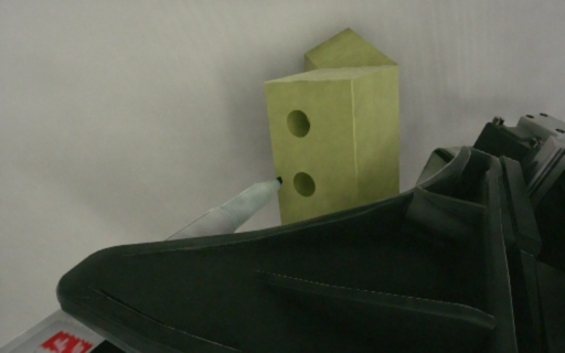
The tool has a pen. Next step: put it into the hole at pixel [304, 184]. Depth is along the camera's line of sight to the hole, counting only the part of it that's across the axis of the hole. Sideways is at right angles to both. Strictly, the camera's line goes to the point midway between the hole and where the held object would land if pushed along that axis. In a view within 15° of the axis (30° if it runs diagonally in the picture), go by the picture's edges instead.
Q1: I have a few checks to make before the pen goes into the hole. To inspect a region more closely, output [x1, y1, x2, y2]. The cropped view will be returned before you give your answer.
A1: [210, 110, 350, 250]
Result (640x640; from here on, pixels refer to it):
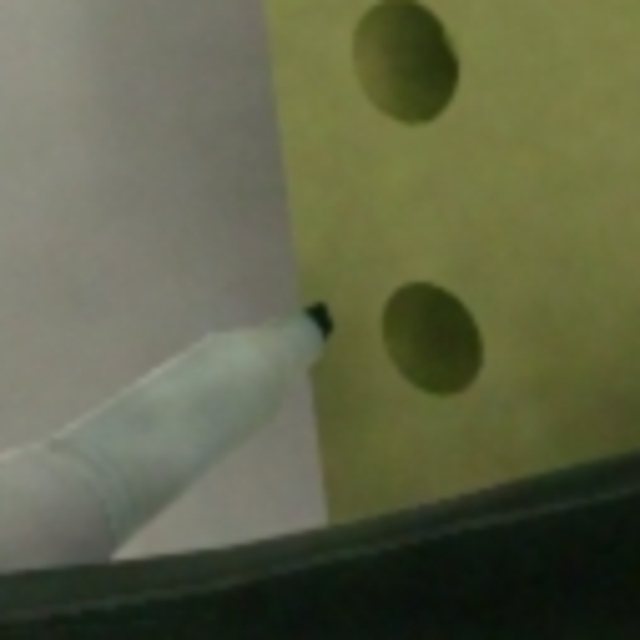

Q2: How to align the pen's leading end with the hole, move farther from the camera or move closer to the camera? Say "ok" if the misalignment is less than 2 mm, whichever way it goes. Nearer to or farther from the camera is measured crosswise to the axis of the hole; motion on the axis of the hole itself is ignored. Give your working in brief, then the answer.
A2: Leading end at [326, 317], hole at [431, 339]
Gap along the axis ≈ 2.0 mm
Pushed straight in, it lands at [341, 308]
Its miss has a component of 61.5 px farther from the camera
Scale that way ≈ 9.59 px/mm
Offset = 61.5 / 9.59 = 6.4 mm
Answer: closer

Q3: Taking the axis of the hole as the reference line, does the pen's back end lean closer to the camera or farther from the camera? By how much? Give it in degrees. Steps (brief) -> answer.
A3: Leading end at [326, 317]
30 mm back along its center line: [86, 491]
If it were straight, that would be at [53, 470]
The difference has a component of 16.1 px closer to the camera
At about 9.31 px/mm, that's 16.1 / 9.31 = 1.7 mm
Its back end leans asin(1.7 / 30) = 3° that way, so its leading end points farther from the camera
Answer: 3 deg closer

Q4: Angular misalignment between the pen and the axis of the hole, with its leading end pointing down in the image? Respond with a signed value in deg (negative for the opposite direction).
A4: -4

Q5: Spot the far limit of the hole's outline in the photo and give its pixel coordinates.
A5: [391, 361]

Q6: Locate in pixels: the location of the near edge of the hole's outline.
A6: [472, 316]

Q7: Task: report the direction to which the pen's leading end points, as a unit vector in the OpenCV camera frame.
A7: [0.52, -0.37, 0.77]

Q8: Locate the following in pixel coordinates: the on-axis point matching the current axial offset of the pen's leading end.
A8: [416, 348]
